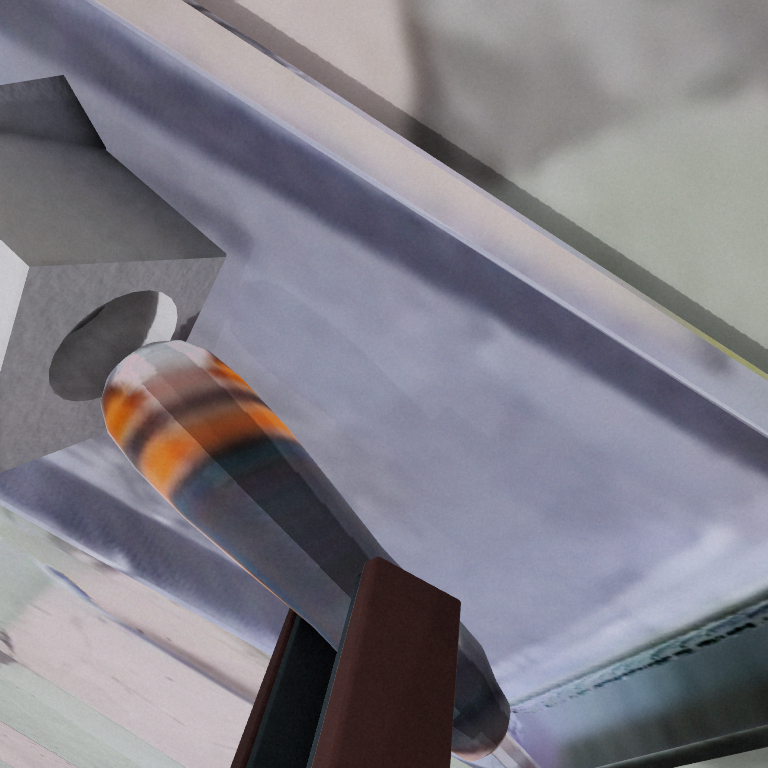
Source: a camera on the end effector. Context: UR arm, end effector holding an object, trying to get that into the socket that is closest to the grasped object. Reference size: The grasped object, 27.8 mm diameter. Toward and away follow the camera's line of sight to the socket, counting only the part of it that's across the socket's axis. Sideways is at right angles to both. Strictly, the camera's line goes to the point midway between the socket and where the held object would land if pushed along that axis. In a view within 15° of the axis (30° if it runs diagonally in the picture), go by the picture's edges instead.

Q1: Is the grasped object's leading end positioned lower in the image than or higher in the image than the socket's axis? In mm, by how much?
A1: 0 mm
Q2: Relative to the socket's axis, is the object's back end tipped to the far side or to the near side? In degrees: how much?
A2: 11° to the far side
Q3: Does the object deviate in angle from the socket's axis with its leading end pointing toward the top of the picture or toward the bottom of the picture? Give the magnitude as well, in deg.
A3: 3° up
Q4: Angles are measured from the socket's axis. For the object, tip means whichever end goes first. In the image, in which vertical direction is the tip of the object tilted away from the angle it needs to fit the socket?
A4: Up
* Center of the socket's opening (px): (118,347)
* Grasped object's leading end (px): (132,361)
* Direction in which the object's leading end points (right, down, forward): [-0.69, -0.72, -0.01]
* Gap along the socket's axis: 4 mm
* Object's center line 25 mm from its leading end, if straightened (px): (214,439)
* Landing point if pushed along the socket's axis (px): (118,348)
